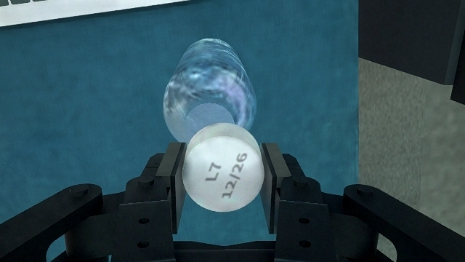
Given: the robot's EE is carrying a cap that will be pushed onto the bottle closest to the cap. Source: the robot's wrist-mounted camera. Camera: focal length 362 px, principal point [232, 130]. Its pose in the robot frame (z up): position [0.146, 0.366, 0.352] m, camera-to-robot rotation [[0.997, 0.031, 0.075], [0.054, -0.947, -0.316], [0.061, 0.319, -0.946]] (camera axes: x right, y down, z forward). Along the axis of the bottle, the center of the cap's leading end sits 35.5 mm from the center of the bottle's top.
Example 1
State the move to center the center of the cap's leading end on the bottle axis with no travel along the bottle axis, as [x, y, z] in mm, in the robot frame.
[-5.8, 2.2, 0.0]

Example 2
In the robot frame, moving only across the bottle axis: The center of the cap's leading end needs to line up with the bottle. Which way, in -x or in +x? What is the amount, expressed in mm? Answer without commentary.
5.8 mm -x

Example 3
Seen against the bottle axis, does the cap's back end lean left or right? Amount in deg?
1 degree left

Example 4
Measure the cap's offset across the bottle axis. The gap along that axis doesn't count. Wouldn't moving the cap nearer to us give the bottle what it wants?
Yes

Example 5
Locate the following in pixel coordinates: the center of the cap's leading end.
[223, 158]

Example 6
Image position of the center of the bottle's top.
[209, 127]

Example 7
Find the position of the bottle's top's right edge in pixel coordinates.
[235, 126]

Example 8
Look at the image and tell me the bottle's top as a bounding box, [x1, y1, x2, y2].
[184, 103, 234, 150]

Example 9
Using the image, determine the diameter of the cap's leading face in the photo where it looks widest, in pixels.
75

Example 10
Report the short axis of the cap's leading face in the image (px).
70

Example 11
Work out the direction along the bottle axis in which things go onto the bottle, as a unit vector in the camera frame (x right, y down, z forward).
[-0.06, -0.32, 0.95]

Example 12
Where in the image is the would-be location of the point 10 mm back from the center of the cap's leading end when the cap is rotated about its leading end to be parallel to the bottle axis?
[224, 168]

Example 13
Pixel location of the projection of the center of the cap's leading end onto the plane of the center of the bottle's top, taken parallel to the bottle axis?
[220, 131]

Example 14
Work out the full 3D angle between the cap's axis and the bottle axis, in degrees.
2
